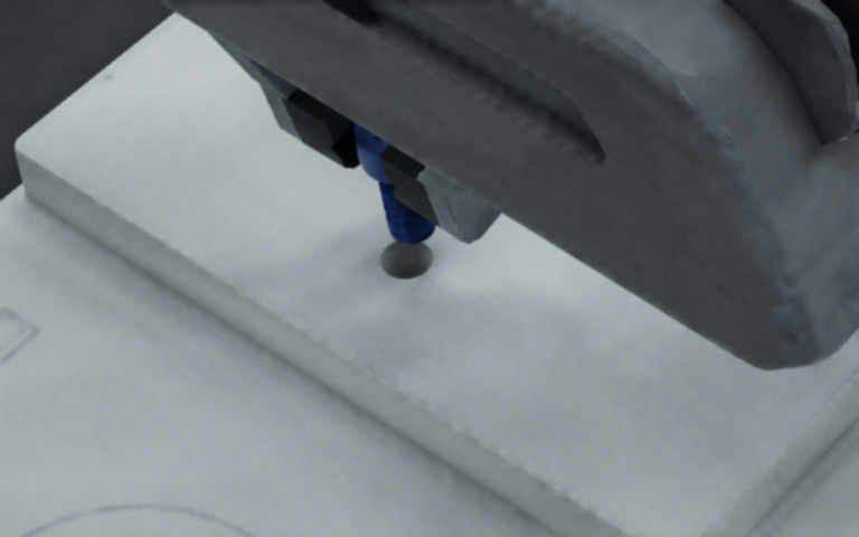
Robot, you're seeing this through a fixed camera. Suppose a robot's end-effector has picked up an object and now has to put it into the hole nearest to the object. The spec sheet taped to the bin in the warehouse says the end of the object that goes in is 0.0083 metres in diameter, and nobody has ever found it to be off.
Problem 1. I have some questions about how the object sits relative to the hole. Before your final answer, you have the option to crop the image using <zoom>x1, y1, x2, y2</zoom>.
<zoom>350, 170, 480, 300</zoom>
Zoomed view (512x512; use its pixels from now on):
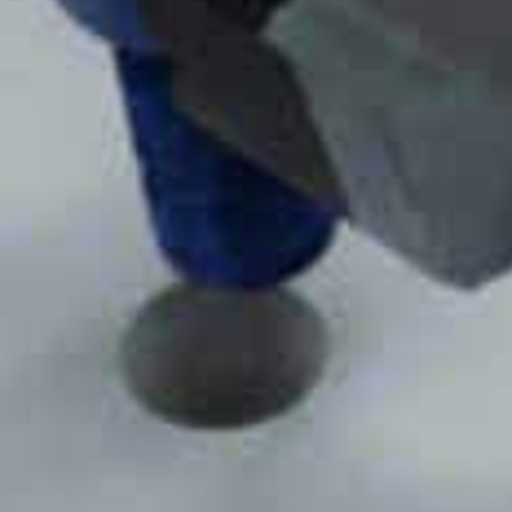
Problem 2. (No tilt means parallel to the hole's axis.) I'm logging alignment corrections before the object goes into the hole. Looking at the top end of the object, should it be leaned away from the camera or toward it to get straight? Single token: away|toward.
away
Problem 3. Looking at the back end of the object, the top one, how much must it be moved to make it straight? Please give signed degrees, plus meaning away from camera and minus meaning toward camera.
+7°
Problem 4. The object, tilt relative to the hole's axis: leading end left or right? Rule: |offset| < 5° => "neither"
neither
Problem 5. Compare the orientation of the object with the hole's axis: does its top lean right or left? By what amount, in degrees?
left, 3°
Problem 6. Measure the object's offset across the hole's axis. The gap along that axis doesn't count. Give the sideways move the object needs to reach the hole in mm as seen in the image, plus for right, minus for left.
-2 mm
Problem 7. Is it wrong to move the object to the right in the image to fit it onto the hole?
Yes
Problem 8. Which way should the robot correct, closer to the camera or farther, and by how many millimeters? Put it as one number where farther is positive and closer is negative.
-1 mm
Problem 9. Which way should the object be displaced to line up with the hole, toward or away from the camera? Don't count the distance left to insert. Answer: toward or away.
toward
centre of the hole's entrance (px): (223, 349)
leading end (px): (248, 222)
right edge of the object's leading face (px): (343, 208)
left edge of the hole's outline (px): (120, 361)
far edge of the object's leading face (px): (238, 144)
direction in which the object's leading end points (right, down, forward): [0.11, 0.56, 0.82]
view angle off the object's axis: 36°
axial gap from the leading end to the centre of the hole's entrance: 6 mm
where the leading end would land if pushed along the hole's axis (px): (259, 322)
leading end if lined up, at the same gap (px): (211, 249)
